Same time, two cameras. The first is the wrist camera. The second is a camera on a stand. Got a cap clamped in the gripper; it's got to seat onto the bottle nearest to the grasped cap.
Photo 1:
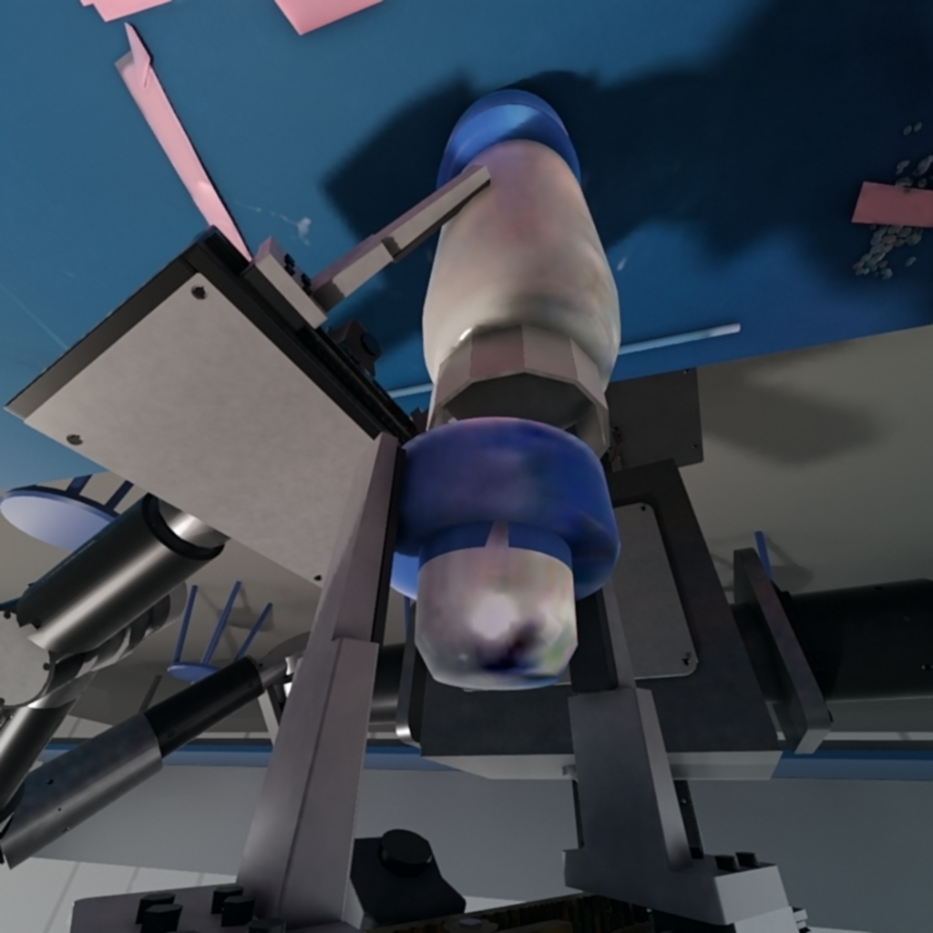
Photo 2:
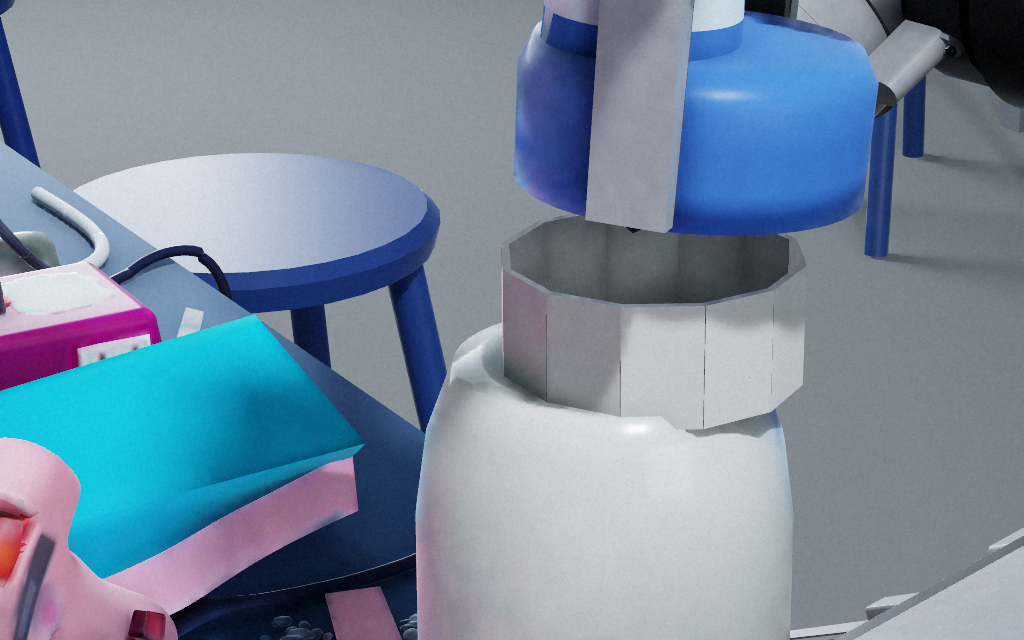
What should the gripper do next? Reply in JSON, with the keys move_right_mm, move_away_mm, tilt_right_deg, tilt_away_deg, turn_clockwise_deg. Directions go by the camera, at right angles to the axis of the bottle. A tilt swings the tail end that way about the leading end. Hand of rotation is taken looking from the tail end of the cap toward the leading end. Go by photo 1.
{"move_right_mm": 6.9, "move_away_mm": -3.7, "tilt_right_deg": 0, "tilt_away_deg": -4, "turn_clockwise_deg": 0}

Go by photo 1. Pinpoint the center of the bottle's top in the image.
(516, 443)

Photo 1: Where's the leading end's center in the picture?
(493, 491)

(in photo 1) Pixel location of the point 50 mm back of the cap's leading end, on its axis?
(495, 689)

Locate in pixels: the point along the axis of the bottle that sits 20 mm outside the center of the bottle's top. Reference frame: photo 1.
(519, 498)

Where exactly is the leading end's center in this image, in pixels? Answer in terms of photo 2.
(688, 183)

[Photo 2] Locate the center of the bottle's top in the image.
(651, 253)

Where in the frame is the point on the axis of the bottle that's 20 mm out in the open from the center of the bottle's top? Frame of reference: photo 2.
(652, 144)

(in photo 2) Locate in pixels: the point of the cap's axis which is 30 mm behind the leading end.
(702, 11)

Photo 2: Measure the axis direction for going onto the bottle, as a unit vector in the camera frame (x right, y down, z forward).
[0.01, 0.93, 0.36]

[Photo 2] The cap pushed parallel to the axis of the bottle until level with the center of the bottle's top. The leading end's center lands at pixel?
(687, 263)

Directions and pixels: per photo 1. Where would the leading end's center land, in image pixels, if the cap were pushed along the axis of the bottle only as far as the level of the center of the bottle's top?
(493, 452)
